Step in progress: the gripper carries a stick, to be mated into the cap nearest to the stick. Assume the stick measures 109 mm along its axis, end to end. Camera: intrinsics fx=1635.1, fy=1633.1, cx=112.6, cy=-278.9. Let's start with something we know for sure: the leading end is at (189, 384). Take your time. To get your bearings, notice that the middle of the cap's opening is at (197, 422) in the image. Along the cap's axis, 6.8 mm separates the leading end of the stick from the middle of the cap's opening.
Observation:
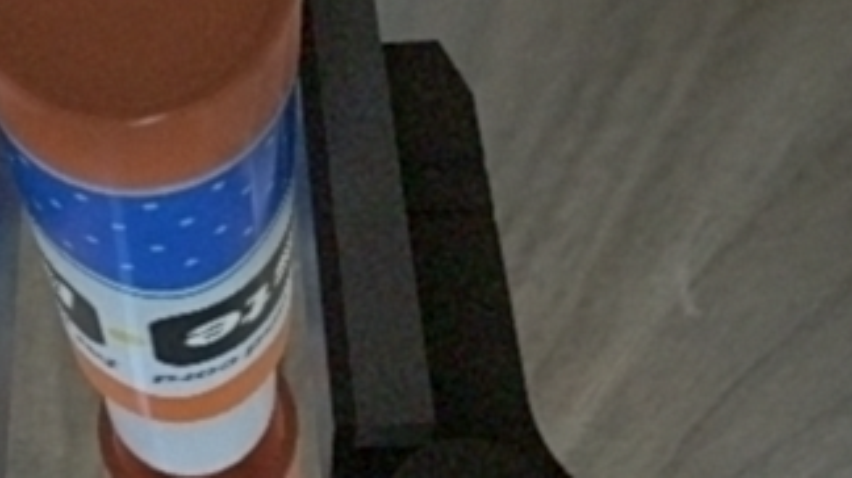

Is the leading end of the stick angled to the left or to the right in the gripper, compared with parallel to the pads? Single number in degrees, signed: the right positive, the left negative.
0
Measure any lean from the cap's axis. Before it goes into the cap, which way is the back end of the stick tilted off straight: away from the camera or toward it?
The back end is tilted 10° toward the camera.
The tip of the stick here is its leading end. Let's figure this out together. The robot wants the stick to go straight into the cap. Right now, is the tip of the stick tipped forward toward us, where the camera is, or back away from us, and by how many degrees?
Back away from us, 10 degrees.
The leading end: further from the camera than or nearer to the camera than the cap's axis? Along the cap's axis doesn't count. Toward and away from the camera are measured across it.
Further
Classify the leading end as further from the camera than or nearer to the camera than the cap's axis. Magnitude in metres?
0.0017 m further
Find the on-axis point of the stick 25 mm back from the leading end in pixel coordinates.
(180, 323)
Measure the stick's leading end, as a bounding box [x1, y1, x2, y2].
[105, 299, 274, 475]
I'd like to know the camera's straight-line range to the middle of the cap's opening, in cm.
22.1 cm
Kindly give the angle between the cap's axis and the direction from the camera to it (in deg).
23
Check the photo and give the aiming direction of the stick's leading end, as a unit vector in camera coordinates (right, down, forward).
[0.08, 0.59, 0.80]
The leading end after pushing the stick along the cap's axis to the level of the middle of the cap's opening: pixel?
(192, 408)
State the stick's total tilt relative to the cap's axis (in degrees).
10
